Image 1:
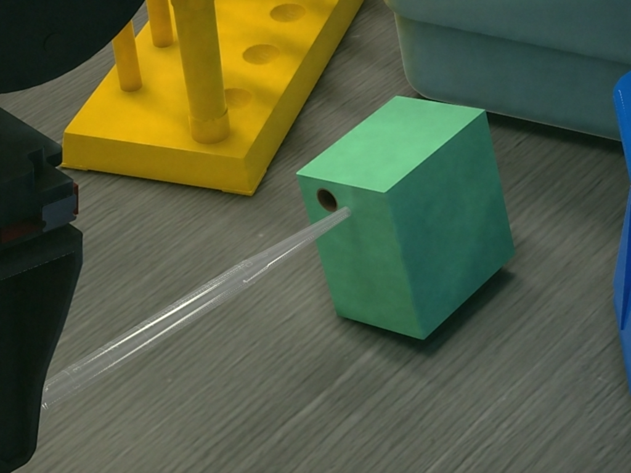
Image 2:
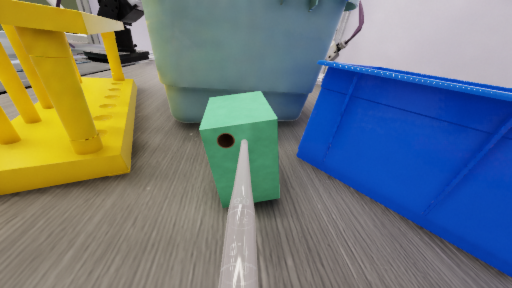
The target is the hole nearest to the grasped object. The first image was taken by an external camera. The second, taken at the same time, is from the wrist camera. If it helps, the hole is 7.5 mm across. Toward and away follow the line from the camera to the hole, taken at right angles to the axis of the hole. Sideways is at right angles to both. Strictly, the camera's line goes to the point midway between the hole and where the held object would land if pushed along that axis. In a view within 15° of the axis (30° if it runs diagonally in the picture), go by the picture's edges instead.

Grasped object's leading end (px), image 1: (347, 211)
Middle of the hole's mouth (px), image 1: (327, 200)
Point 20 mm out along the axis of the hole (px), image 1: (285, 233)
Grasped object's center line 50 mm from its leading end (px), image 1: (225, 286)
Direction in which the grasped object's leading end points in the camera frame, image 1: [0.71, -0.44, 0.54]
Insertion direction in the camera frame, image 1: [0.64, -0.52, 0.57]
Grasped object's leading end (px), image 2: (244, 142)
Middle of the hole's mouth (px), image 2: (225, 140)
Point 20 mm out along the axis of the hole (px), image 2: (225, 166)
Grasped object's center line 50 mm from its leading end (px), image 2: (240, 242)
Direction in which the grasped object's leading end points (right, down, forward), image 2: [-0.04, -0.46, 0.89]
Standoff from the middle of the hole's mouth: 0.9 mm
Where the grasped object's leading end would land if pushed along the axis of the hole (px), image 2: (244, 141)
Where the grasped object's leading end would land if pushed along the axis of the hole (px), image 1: (349, 209)
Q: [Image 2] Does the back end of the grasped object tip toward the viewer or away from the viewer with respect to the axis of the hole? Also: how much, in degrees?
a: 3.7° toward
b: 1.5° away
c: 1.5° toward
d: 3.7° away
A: a
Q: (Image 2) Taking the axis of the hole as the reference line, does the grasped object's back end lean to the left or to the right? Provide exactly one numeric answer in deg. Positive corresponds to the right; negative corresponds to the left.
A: -5.3
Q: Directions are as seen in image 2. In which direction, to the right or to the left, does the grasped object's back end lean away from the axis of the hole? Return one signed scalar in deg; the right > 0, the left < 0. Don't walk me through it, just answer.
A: -5.3
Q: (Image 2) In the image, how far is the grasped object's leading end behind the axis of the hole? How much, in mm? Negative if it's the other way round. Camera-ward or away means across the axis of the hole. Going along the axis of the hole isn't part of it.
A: 0.8
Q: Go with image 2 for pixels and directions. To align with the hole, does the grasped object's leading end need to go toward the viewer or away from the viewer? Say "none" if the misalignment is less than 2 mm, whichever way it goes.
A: none
